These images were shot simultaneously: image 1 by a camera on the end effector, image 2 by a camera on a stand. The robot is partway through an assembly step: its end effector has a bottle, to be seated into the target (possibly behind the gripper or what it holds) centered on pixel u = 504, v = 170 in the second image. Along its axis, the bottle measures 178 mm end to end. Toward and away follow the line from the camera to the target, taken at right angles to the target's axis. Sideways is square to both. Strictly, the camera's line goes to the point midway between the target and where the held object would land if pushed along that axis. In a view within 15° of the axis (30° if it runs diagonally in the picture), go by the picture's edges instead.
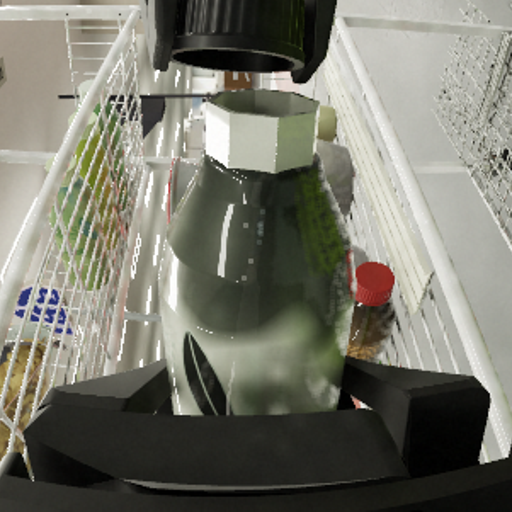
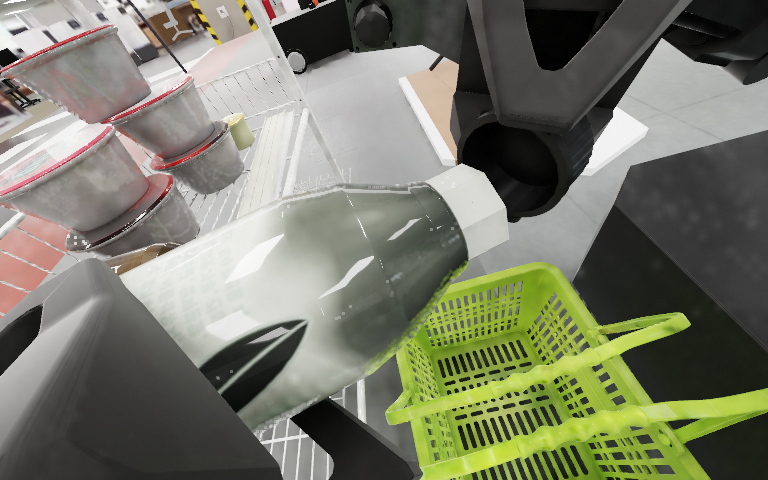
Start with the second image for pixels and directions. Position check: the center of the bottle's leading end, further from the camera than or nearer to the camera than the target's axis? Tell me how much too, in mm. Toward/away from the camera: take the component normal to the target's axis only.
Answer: further, 7.6 mm
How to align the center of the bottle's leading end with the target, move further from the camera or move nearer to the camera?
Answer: nearer
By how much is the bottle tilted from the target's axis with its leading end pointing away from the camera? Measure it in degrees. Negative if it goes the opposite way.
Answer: -12
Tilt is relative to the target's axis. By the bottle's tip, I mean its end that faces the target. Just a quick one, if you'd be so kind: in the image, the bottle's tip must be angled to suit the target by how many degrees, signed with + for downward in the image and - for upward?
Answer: -16°
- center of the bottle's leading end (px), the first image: (264, 100)
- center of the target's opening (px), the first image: (233, 61)
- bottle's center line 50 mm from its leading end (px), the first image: (257, 280)
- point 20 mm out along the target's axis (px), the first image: (229, 149)
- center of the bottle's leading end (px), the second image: (479, 205)
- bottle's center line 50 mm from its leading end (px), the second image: (327, 283)
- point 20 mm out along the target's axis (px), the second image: (459, 213)
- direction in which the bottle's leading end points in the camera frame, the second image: [0.89, -0.45, 0.06]
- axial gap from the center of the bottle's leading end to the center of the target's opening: 8.5 mm
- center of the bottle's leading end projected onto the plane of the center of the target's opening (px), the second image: (496, 189)
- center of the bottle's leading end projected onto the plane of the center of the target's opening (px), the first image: (266, 64)
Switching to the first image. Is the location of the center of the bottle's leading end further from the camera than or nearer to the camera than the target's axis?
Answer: further
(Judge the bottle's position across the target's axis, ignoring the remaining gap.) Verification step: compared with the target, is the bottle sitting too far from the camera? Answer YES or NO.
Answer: YES
